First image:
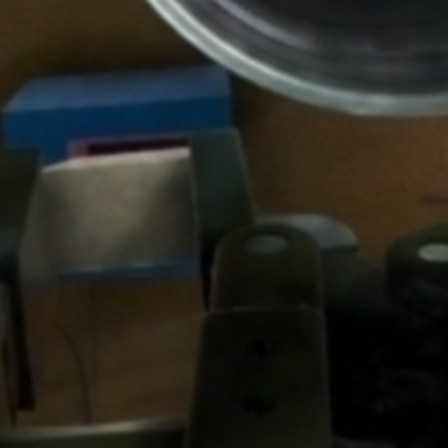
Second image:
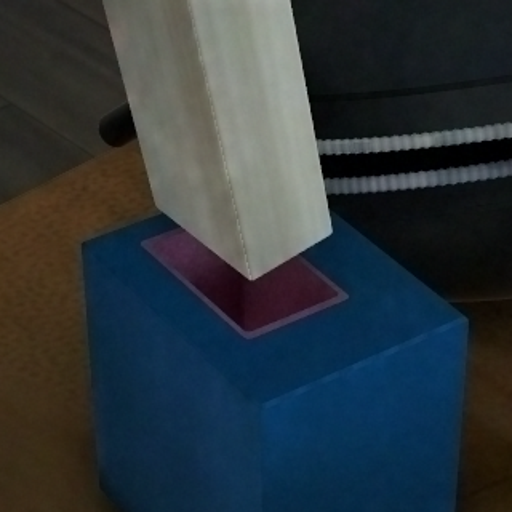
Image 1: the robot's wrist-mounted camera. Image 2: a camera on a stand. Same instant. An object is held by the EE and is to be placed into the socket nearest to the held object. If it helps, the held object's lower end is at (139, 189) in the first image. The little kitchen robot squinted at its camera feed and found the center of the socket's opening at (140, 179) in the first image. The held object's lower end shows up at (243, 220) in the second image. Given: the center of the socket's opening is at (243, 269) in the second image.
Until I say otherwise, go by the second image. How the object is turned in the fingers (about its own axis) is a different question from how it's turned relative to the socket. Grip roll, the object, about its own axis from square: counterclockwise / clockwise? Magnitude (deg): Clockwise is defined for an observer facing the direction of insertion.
counterclockwise, 1 degree
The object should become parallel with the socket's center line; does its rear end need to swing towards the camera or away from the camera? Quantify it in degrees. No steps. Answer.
away, 4 degrees
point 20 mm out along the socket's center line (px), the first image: (135, 202)
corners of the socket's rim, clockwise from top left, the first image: (74, 144), (201, 135), (207, 214), (80, 222)
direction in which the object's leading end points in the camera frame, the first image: [0.03, 0.08, 1.00]
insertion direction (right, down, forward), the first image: [0.04, -0.10, 0.99]
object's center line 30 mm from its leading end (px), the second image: (204, 47)
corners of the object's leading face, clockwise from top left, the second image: (154, 207), (235, 162), (335, 234), (251, 284)
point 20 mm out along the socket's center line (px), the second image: (241, 153)
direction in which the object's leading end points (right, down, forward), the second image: [0.09, 0.72, 0.69]
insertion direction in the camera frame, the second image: [-0.06, 0.78, 0.62]
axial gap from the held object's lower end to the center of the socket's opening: 8.6 mm
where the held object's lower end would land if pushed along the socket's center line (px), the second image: (244, 269)
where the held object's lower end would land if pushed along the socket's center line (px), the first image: (141, 180)
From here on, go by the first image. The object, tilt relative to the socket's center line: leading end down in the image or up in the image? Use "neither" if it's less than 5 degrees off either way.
down
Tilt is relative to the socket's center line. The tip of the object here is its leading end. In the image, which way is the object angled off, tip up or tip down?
Tip down
